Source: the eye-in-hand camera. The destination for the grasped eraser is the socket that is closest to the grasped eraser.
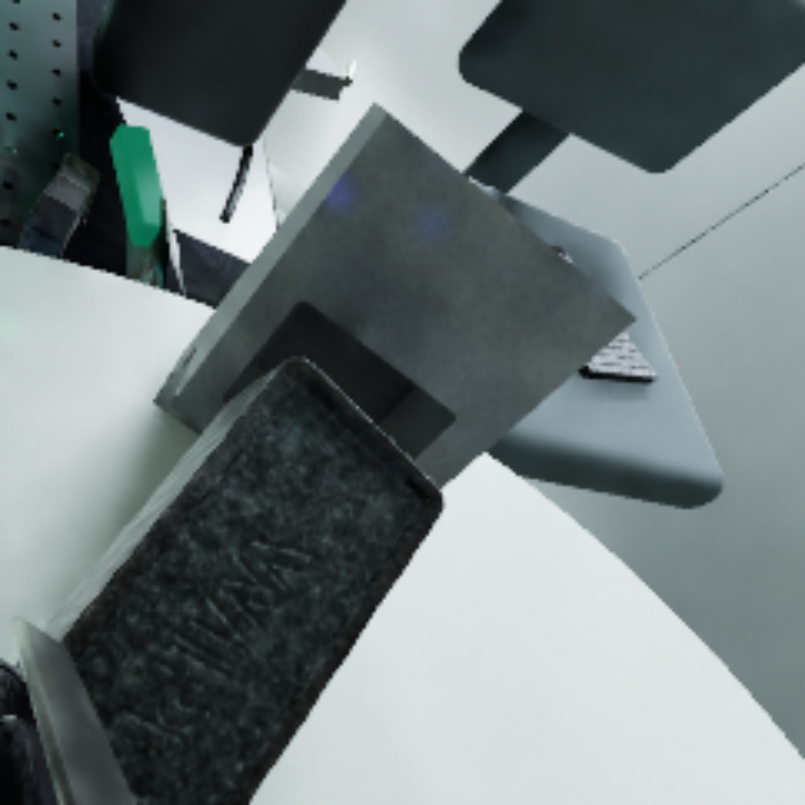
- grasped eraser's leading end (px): x=338, y=440
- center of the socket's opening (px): x=336, y=408
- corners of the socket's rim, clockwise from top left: x=301, y=297, x=459, y=417, x=366, y=504, x=220, y=399
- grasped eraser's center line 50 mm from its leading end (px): x=216, y=604
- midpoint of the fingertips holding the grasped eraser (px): x=102, y=750
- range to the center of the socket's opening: 19.2 cm
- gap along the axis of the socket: 19.4 mm
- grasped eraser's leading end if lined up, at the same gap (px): x=337, y=440
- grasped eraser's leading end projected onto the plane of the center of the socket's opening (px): x=337, y=407
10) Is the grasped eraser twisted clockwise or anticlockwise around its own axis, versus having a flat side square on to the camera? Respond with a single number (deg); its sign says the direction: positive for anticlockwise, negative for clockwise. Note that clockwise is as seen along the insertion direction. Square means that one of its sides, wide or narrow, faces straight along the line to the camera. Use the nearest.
-18
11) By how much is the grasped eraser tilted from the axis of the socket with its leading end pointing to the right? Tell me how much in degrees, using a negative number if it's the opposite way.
32
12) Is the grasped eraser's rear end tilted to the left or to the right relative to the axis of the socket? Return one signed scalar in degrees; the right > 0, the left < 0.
-32
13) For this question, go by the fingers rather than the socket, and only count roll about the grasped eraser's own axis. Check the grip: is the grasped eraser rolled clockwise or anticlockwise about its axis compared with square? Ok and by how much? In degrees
clockwise, 3 deg
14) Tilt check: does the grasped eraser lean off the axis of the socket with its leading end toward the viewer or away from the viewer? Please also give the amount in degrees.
toward, 27 deg
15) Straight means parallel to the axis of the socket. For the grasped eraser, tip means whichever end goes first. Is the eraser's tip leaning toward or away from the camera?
It's leaning toward the camera.
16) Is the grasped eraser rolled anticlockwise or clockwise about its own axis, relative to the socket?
clockwise
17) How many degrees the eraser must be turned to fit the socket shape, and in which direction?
5° counterclockwise
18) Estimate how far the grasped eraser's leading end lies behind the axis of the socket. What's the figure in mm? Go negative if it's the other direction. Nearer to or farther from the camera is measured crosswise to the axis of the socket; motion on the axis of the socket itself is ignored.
-0.1
